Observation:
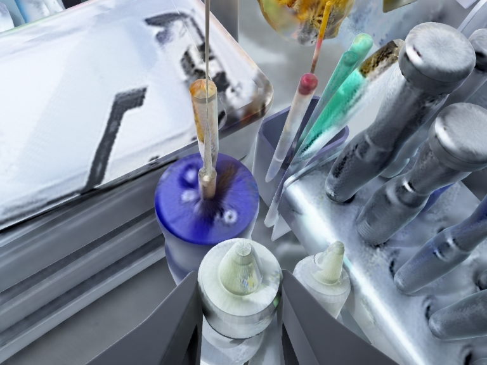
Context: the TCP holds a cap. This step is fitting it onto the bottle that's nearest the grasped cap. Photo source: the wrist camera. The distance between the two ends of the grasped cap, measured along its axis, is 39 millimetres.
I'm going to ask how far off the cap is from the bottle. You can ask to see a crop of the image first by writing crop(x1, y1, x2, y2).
crop(160, 180, 330, 350)
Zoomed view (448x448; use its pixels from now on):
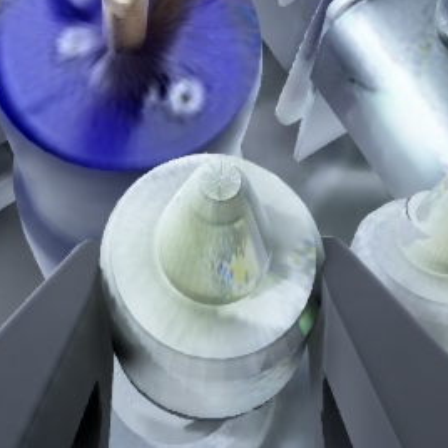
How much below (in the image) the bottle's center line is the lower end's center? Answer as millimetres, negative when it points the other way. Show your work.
Lower end at x=206, y=318, bottle at x=174, y=349
Gap along the axis ≈ 30.4 mm
Pushed straight on, it lands at x=200, y=356
Its miss has a component of 7.0 px toward the bottom of the picture
Scale that way ≈ 7.45 px/mm
Offset = 7.0 / 7.45 = 0.9 mm
Answer: 0.9
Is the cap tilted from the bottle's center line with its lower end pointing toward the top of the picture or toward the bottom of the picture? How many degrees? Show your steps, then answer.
Lower end at x=206, y=318
30 mm back along its center line: x=209, y=217
If it were straight, that would be at x=215, y=259
The difference has a component of 43.0 px toward the top of the picture
At about 11.2 px/mm, that's 43.0 / 11.2 = 3.8 mm
Its top leans asin(3.8 / 30) = 7° that way, so its lower end points toward the bottom of the picture
Answer: Down, 7°
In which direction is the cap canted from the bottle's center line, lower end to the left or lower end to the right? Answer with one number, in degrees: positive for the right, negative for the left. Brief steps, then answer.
Lower end at x=206, y=318
30 mm back along its center line: x=209, y=217
If it were straight, that would be at x=215, y=259
The difference has a component of 6.0 px to the left
At about 11.25 px/mm, that's 6.0 / 11.25 = 0.5 mm
Its top leans asin(0.5 / 30) = 1° that way, so its lower end points to the right
Answer: 1
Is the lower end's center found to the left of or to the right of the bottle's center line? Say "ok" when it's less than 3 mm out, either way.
Right
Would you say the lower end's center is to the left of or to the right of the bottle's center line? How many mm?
Right, 3.7 mm
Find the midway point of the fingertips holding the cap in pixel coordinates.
x=211, y=283
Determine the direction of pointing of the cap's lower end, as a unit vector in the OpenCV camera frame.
[-0.02, 0.55, 0.83]
